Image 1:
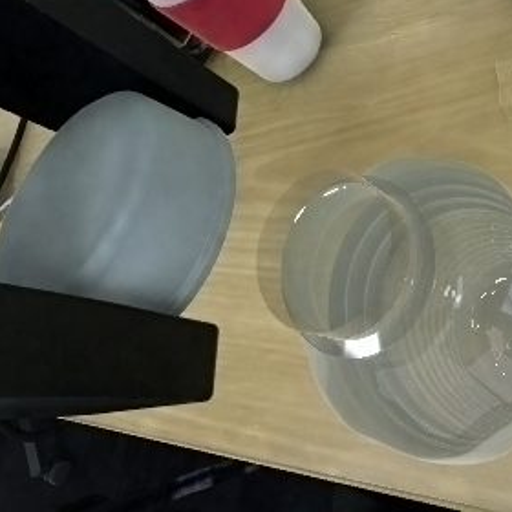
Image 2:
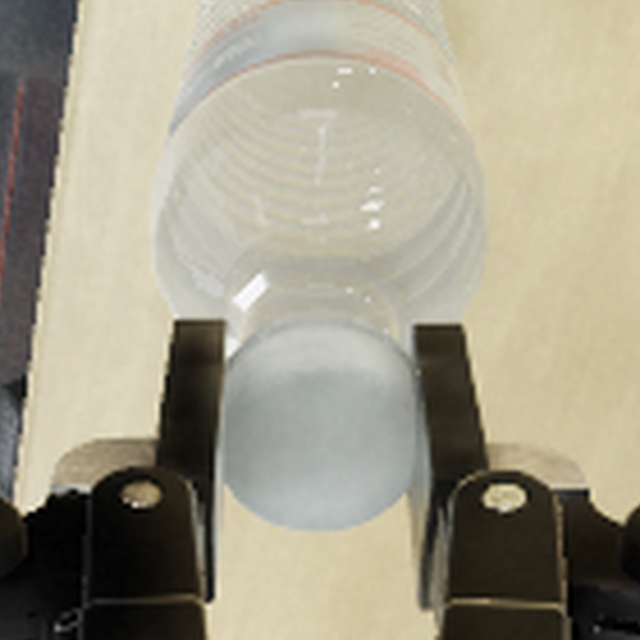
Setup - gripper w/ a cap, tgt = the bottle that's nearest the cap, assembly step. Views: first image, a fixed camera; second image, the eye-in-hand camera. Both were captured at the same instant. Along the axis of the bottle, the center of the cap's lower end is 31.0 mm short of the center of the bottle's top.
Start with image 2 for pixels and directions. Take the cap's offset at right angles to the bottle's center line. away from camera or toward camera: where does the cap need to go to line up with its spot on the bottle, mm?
away from camera, 10.9 mm
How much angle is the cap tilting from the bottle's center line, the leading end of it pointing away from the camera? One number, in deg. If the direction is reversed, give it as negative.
4
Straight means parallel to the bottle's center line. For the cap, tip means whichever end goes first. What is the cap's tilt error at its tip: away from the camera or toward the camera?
The tip is off by 4° away from the camera.
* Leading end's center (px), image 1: (153, 220)
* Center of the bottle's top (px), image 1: (341, 253)
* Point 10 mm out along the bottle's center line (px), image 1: (310, 240)
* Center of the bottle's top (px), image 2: (317, 351)
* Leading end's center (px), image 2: (318, 406)
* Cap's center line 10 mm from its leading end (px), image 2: (319, 445)
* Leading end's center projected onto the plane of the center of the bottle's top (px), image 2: (319, 293)
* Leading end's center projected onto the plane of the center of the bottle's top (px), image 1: (288, 265)
